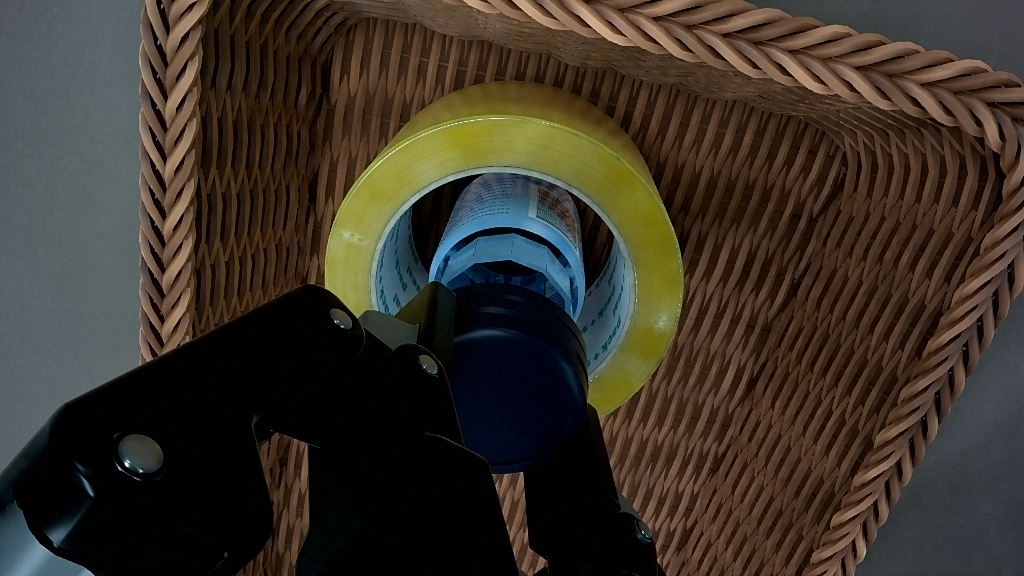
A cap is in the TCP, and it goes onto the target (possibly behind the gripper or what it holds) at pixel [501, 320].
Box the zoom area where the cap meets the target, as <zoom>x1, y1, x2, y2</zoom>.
<zoom>320, 180, 610, 470</zoom>
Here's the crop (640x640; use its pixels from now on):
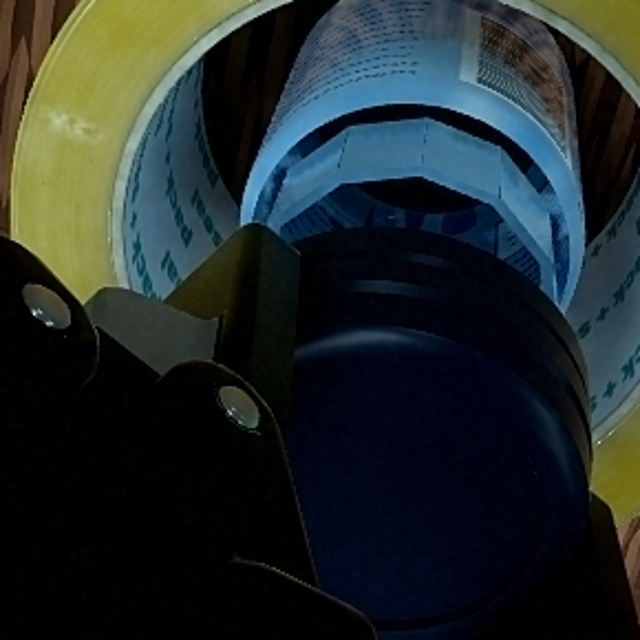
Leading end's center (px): (391, 390)
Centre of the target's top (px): (400, 311)
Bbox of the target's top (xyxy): [244, 166, 556, 443]
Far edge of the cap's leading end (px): (369, 534)
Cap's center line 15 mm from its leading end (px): (377, 477)
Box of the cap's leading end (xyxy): [196, 222, 589, 537]
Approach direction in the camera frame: [0.06, -0.42, 0.91]
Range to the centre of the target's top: 19.9 cm

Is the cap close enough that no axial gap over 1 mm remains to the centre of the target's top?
No
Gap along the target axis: 19 mm
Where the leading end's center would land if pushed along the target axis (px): (402, 312)

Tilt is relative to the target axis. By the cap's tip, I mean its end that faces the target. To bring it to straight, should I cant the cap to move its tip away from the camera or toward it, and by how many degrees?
Tip away from the camera, 8°

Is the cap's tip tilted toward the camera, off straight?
Yes.
